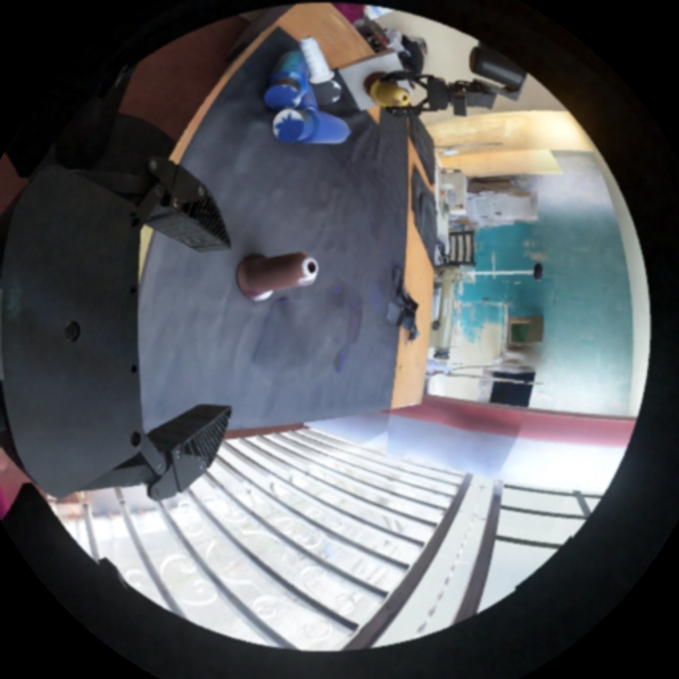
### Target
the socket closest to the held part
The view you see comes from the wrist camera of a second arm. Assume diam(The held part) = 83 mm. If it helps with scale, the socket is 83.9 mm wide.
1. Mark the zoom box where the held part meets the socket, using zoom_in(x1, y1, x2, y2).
zoom_in(300, 30, 440, 170)
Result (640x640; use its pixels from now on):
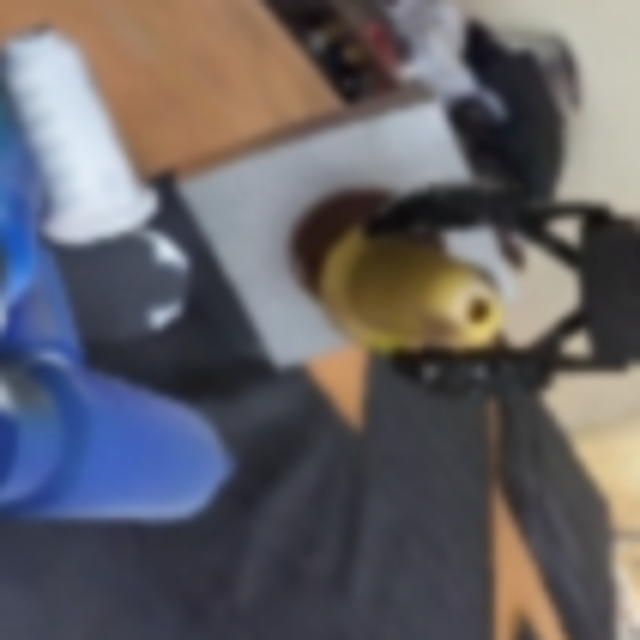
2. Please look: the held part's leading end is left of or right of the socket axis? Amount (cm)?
Can't tell exactly from this view: somewhere between 0.20 cm left and 1.30 cm right. I'd look again from closer, or from another side.
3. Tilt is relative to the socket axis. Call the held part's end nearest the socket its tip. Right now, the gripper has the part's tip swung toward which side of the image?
Left
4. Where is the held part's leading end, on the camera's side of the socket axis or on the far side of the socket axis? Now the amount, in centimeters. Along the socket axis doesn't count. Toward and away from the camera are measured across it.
Hard to tell from this view: somewhere between 0.90 cm to the far side and 2.70 cm to the far side. I'd look again from closer, or from another side.
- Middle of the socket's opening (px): (367, 254)
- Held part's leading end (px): (382, 285)
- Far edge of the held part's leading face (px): (402, 345)
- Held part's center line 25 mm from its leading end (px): (407, 291)
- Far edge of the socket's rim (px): (386, 312)
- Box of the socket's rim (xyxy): [295, 193, 440, 313]
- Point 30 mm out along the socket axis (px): (372, 268)
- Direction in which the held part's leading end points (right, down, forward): [-0.42, -0.78, 0.46]
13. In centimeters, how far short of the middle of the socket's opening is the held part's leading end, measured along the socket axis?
Unclear from this far: about 0.00 to 5.10 cm. A closer look would settle it.
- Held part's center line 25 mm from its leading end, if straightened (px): (386, 298)
